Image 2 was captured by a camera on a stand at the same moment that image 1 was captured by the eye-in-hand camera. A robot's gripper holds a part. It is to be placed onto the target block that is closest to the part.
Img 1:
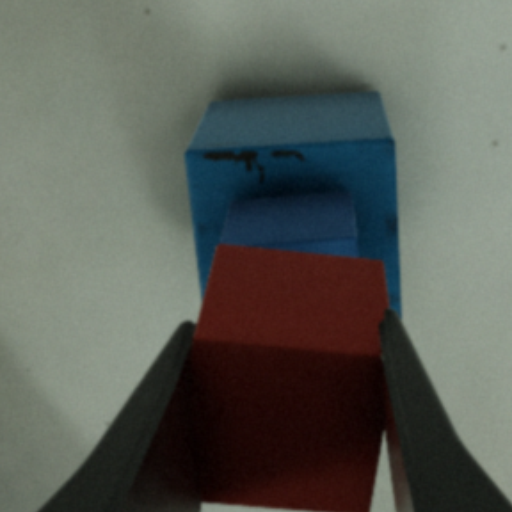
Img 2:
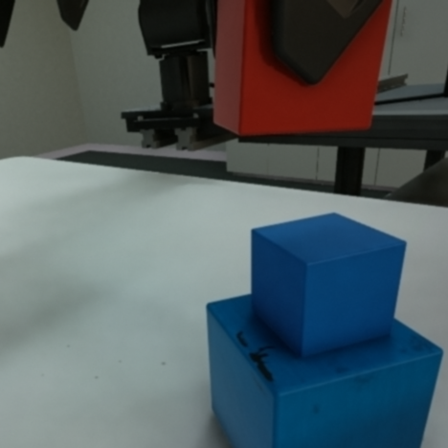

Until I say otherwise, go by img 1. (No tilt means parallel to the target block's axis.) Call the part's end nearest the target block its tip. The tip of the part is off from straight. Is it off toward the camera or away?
toward

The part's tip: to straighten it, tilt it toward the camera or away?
Away, by 4°.

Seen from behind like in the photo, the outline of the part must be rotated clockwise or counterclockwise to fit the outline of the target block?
counterclockwise

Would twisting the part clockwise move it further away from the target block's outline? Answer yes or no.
Yes

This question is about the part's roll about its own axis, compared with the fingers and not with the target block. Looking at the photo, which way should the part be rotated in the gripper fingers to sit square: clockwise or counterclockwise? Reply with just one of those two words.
counterclockwise

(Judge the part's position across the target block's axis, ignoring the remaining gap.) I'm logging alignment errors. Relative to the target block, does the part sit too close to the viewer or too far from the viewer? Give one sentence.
It sits too close to the viewer.

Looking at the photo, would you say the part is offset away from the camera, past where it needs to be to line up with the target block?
No
